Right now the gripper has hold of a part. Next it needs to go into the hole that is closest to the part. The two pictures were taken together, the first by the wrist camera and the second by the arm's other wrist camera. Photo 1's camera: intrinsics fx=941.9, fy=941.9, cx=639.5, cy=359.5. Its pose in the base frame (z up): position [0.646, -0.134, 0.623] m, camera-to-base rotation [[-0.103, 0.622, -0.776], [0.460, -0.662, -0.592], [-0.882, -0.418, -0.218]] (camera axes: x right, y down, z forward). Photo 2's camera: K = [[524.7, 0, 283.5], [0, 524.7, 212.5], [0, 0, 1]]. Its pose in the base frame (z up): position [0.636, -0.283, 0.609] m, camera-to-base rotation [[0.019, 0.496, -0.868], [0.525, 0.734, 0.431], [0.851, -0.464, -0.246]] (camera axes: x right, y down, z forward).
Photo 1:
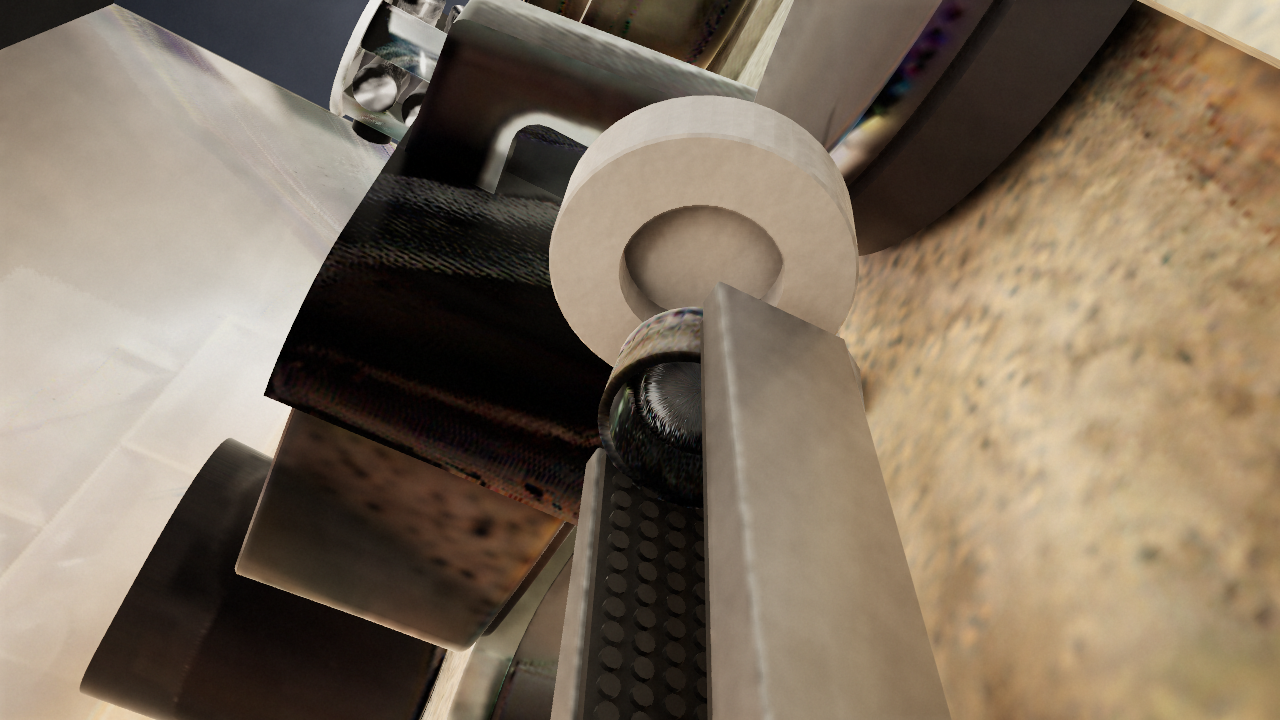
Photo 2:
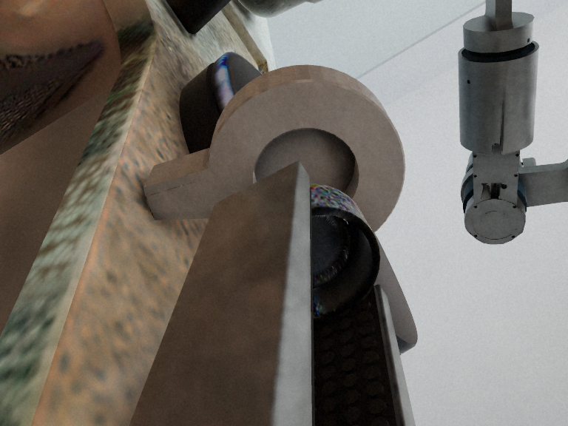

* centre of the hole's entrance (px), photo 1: (701, 278)
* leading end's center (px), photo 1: (705, 381)
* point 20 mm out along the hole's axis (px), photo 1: (694, 344)
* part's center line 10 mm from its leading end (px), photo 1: (695, 419)
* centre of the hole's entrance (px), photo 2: (305, 178)
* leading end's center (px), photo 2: (306, 238)
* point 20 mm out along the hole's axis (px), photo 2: (310, 213)
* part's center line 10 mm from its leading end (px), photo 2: (313, 260)
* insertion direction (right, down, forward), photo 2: [-0.02, -0.50, 0.87]
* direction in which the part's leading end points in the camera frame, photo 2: [-0.13, -0.43, 0.89]
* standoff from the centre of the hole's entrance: 29.0 mm
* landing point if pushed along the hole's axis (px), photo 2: (300, 184)
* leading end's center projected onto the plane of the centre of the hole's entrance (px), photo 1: (713, 280)

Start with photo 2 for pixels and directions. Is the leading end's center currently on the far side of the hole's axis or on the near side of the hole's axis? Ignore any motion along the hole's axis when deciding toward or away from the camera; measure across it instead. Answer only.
far side

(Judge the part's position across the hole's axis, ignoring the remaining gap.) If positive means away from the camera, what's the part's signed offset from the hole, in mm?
+1.5 mm

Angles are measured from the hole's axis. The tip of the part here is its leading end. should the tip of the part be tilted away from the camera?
no

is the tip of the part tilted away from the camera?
yes

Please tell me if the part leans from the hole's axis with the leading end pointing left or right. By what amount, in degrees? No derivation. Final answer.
7 degrees left

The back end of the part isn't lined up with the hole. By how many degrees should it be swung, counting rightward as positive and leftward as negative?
-7°

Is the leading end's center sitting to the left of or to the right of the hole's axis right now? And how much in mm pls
1.7 mm left

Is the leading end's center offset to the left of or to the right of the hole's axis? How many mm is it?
1.7 mm left
